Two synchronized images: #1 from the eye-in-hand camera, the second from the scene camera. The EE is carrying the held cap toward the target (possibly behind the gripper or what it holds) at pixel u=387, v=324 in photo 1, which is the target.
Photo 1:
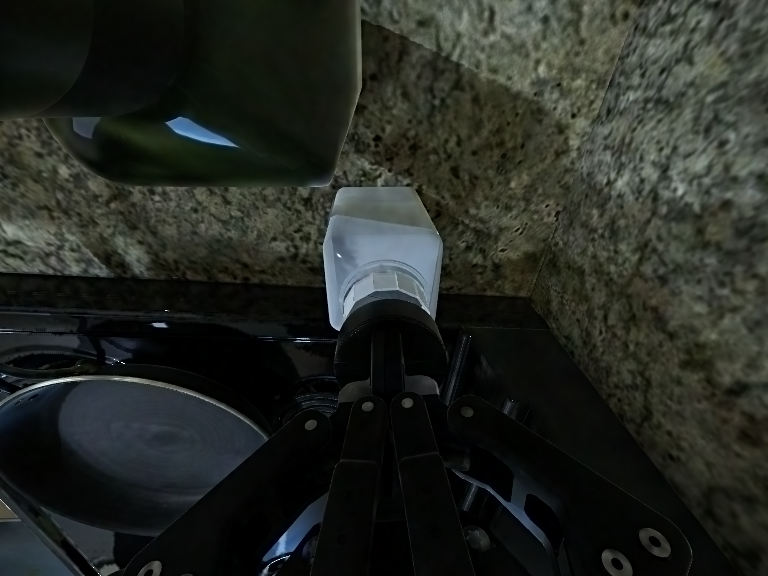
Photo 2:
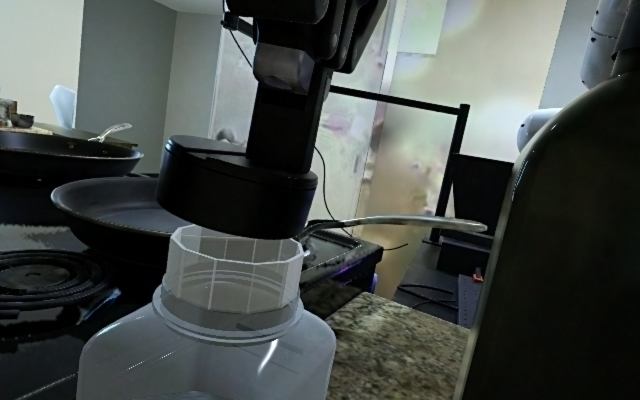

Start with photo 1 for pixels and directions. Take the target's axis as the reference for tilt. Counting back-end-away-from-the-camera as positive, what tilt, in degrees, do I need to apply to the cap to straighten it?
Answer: 7 degrees
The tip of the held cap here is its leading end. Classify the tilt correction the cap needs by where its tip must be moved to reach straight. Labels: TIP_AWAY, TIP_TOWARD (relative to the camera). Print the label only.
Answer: TIP_TOWARD
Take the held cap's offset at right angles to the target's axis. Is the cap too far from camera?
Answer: Yes
